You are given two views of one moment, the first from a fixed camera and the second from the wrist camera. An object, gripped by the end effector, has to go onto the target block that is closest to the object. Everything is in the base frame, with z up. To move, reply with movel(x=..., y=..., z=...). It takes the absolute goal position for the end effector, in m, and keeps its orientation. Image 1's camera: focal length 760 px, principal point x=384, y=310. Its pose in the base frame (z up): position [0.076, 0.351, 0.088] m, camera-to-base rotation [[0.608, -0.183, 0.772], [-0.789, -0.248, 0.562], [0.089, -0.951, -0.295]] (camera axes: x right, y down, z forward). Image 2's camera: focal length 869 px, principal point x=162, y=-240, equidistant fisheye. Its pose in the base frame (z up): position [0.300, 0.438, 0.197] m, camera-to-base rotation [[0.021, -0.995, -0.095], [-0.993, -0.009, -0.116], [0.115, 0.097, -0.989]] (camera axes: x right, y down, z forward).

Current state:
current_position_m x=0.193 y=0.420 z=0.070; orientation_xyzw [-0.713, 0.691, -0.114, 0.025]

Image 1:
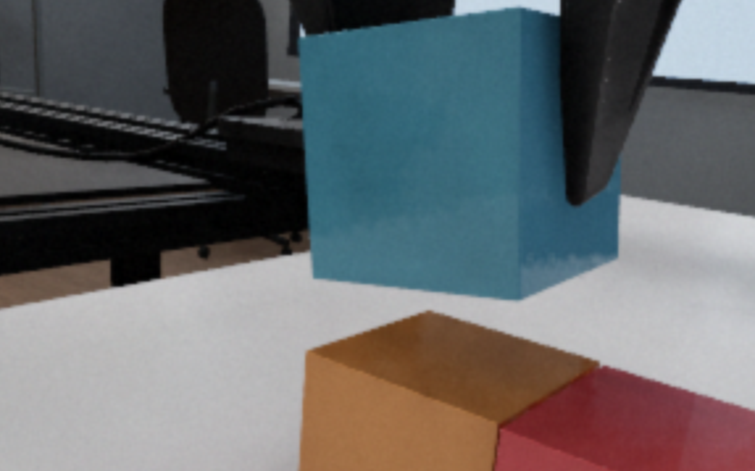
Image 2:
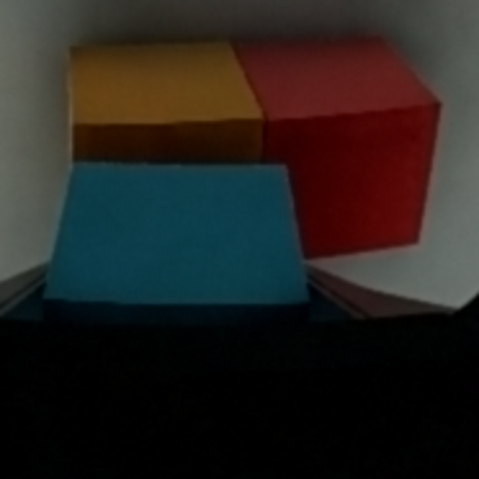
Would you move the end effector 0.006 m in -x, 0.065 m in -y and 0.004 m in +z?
movel(x=0.187, y=0.355, z=0.074)
